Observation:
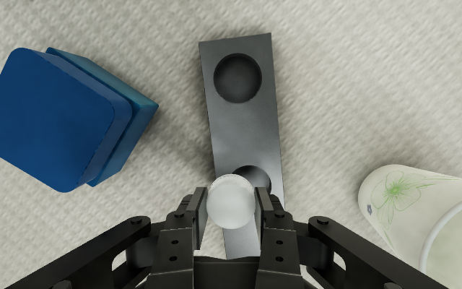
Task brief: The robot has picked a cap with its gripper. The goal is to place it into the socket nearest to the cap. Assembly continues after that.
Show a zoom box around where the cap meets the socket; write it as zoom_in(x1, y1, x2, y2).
zoom_in(150, 129, 310, 289)
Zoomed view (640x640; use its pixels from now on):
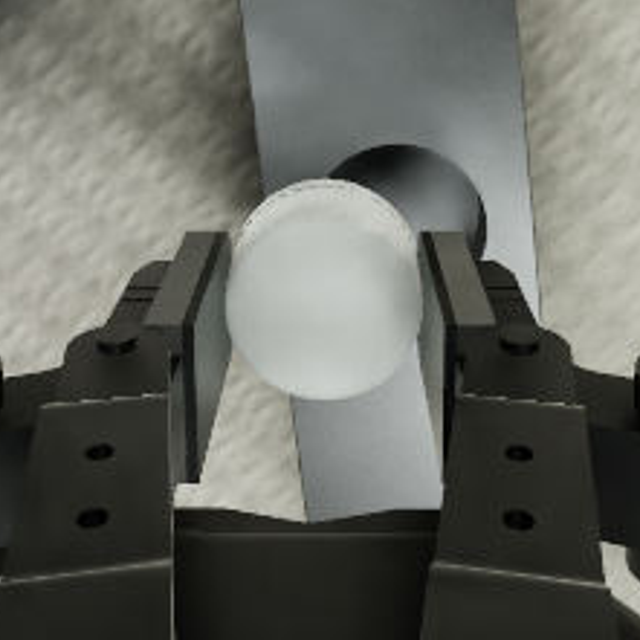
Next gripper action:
Shift the cap 13.0 mm right and 2.7 mm toward the camera. Then slide it straight in.
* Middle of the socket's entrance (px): [397, 231]
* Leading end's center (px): [325, 267]
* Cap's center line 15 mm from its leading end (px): [323, 302]
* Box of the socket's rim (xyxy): [307, 144, 487, 315]
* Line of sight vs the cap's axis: 21°
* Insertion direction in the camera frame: [0.02, -0.18, 0.98]
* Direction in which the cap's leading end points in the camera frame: [0.02, -0.16, 0.99]
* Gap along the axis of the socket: 8.7 mm
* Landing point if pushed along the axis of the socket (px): [326, 249]
